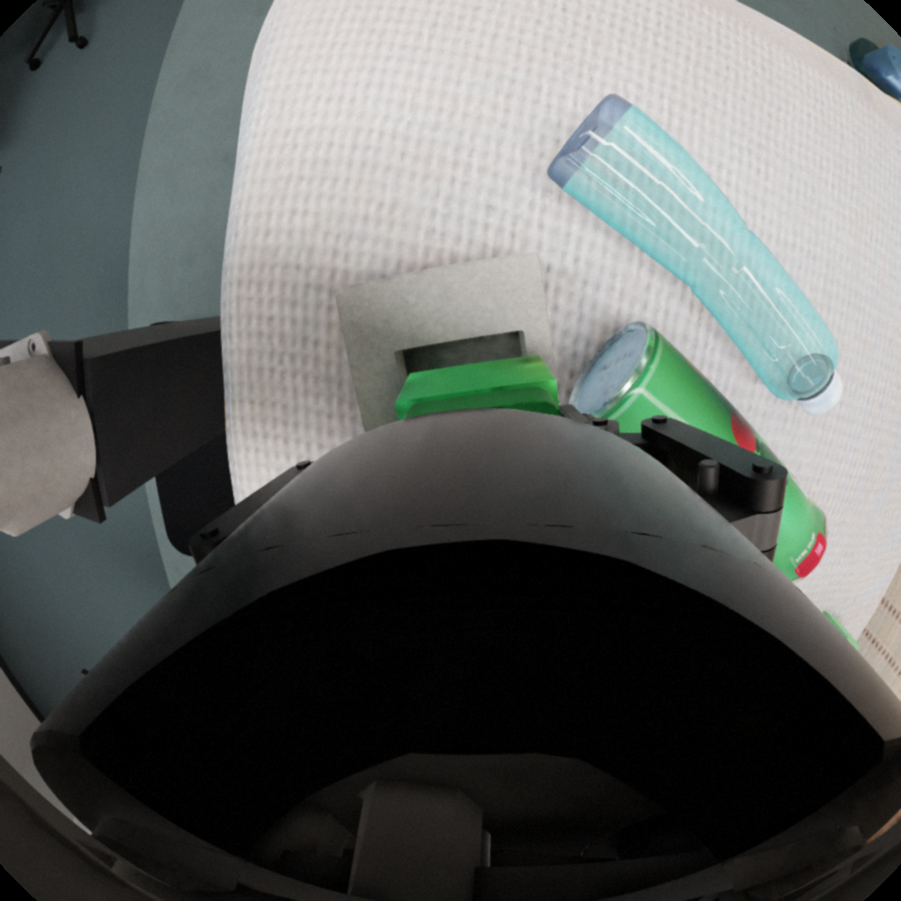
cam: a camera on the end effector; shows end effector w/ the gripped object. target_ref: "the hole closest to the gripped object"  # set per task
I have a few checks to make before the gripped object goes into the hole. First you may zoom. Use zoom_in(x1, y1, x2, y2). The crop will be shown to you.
zoom_in(280, 270, 590, 580)
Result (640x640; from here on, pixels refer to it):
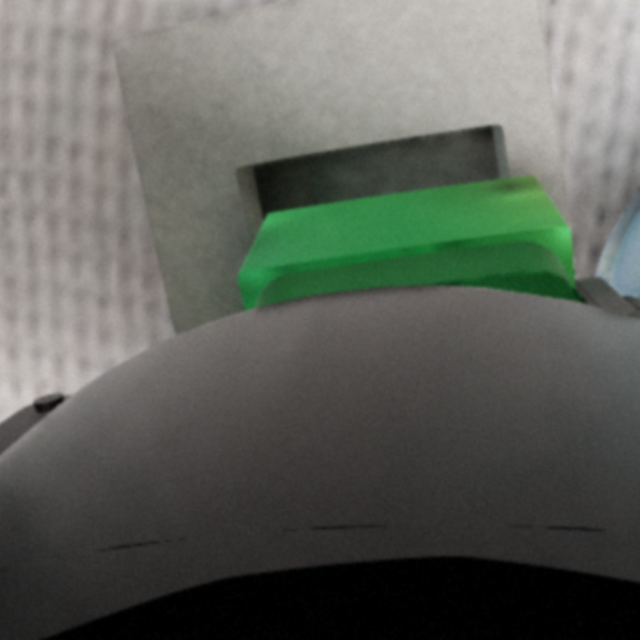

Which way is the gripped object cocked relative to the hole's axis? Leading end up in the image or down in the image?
Up

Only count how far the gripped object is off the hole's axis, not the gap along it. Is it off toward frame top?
No

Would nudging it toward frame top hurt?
No

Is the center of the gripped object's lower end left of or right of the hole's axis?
Right

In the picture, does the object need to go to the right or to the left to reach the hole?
It needs to go to the left.

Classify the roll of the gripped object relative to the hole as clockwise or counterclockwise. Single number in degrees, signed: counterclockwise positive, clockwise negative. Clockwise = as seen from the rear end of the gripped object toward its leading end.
-1

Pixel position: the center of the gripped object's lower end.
(419, 318)

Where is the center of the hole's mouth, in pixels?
(389, 275)

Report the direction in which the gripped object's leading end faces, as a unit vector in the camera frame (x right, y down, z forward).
[0.04, -0.44, 0.90]

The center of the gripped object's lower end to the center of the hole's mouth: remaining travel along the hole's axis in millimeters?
Can't tell exactly when looking along the axis: probably 0 to 18 mm. A look from the side would help.

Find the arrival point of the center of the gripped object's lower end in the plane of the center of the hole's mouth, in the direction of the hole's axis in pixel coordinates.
(418, 313)
